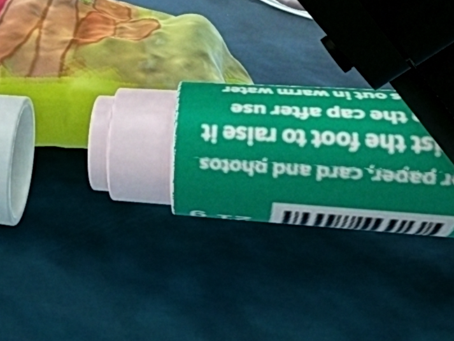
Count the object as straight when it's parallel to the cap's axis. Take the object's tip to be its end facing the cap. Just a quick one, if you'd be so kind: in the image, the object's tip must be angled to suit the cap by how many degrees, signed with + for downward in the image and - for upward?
-2.1°

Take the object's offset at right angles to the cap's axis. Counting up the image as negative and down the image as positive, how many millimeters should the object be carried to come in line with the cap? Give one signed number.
+5.2 mm

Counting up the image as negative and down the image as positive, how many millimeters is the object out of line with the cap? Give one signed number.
-5.2 mm

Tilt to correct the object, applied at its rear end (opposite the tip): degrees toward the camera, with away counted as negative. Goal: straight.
-5.4°

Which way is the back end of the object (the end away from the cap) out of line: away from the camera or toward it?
Toward it

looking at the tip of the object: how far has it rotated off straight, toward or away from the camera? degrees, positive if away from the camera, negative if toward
+5.4°
